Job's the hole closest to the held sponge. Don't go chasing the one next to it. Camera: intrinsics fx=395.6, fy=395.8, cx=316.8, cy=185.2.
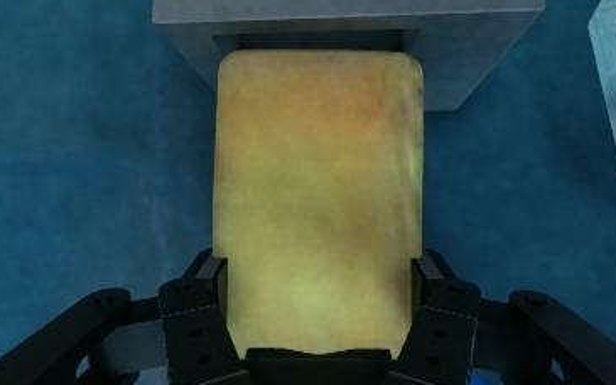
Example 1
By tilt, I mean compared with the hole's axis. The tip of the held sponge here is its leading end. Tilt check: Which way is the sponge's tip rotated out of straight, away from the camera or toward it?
The tip is rotated 3.5° toward the camera.
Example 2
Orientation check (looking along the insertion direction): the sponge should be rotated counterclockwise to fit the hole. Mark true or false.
True
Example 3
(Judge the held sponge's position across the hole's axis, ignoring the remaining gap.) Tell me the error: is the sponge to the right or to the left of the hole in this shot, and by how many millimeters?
To the right, 1.0 millimeters
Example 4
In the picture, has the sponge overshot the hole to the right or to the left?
It has overshot to the right.
